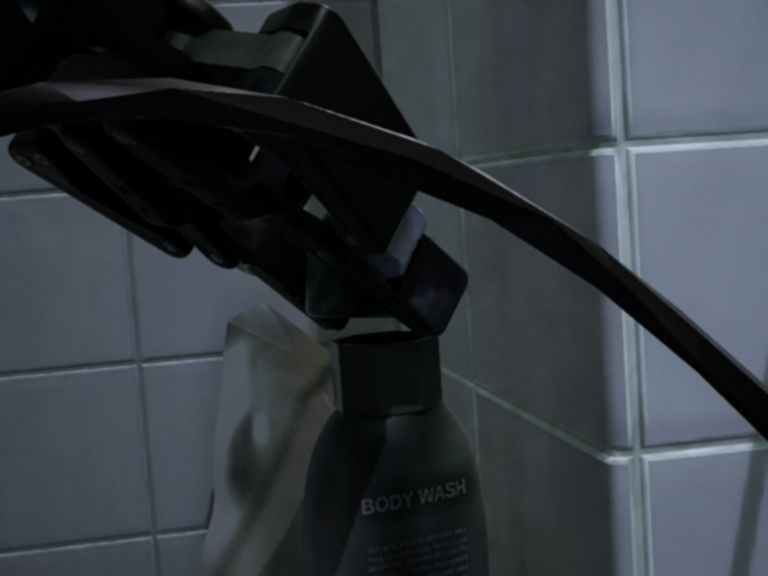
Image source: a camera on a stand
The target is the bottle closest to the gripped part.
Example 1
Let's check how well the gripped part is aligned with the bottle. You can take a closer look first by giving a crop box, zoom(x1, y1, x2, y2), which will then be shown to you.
zoom(240, 180, 490, 430)
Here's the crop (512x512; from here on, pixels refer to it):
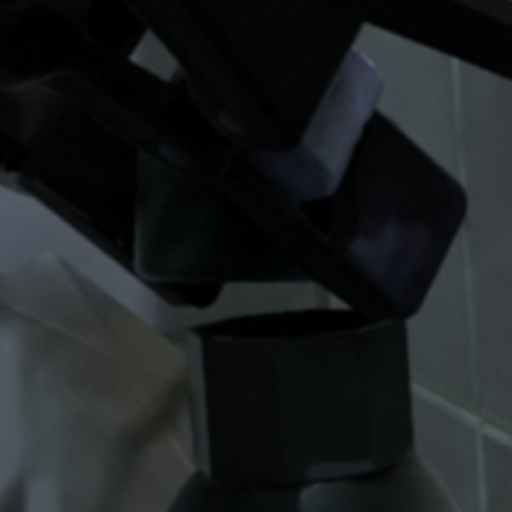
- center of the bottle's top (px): (293, 322)
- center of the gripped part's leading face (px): (265, 282)
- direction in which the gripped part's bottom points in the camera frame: [-0.02, 1.00, -0.01]
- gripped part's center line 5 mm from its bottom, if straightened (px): (263, 246)
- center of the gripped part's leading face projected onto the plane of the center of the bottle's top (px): (268, 328)
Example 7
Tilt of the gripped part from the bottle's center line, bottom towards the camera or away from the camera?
towards
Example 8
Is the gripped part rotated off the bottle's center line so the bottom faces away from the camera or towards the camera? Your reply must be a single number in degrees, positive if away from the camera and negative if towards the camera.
-5
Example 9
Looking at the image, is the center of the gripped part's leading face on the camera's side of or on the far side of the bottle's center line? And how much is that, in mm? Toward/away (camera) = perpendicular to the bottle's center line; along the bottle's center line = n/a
Unclear from this view: probably between 9.0 mm to the camera's side and 1.0 mm to the far side. I'd look again from closer, or from another side.
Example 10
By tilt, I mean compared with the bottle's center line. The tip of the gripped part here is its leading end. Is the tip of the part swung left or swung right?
It's swung left.
